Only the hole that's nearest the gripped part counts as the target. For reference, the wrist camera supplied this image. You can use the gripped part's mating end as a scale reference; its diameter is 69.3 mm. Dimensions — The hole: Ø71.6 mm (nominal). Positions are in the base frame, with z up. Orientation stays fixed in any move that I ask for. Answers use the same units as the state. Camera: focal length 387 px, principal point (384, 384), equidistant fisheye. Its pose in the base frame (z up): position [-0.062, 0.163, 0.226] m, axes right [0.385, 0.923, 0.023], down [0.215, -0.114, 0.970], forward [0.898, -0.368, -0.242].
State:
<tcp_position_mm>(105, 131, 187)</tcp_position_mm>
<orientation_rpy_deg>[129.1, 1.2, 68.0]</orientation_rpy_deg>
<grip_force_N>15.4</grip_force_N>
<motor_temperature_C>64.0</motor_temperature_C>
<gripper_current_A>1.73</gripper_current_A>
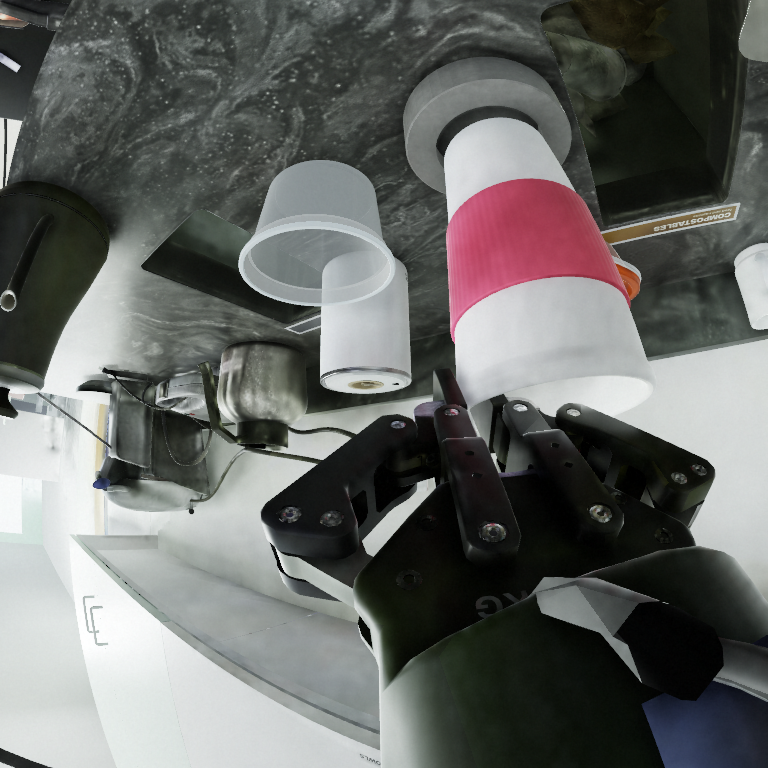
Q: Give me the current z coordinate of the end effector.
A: 187 mm
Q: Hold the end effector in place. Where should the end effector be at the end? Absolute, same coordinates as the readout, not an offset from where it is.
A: (105, 131, 187)
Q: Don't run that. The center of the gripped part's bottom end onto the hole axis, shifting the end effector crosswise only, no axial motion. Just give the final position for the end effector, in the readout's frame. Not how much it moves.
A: (105, 129, 187)
